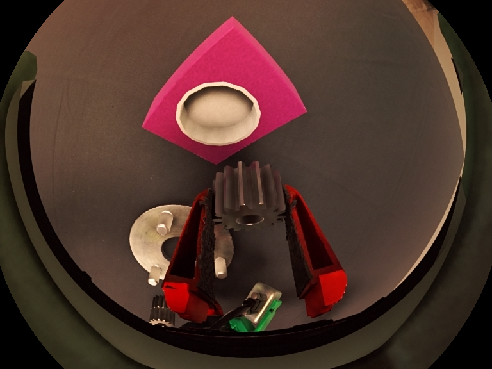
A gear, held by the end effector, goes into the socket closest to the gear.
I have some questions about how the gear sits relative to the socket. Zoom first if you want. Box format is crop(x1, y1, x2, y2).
crop(150, 50, 360, 260)
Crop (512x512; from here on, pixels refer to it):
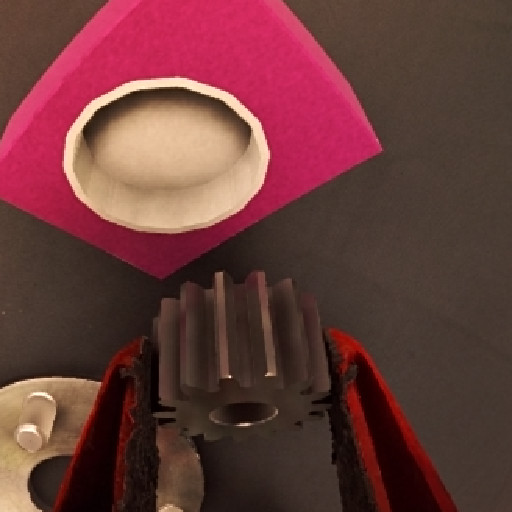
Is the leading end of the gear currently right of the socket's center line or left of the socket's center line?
Right
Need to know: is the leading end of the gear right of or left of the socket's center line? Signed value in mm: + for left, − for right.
-15.8
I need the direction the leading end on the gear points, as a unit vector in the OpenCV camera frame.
[-0.06, -0.85, 0.53]
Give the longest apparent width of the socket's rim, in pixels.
188 px
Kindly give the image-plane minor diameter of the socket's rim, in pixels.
140 px
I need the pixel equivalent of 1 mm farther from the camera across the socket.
3.1
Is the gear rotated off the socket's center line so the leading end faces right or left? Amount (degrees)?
Right, 1°
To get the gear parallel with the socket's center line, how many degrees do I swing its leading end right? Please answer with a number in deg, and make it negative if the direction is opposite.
-1
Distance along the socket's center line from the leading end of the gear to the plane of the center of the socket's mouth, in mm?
28.4 mm
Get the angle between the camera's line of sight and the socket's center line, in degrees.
41°
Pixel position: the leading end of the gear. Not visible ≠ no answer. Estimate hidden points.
(236, 321)
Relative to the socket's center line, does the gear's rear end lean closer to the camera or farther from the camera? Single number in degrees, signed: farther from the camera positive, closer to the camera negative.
-4
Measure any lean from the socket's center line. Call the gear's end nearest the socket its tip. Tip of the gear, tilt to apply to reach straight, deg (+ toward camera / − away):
4°
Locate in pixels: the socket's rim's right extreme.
(260, 163)
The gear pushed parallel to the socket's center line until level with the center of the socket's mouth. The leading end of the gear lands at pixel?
(228, 236)
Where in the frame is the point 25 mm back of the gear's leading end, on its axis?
(243, 413)
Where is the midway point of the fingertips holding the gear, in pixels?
(240, 352)
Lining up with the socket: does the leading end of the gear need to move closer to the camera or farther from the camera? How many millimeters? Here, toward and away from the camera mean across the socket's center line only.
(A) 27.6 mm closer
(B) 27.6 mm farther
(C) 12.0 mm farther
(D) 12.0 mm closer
A
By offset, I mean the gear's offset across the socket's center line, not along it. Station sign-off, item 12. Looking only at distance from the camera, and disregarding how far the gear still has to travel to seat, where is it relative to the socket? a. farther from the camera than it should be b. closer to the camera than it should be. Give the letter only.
a
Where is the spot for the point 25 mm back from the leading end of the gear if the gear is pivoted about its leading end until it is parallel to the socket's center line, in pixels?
(245, 415)
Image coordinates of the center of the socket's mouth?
(165, 167)
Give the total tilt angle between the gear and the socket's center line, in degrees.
4°
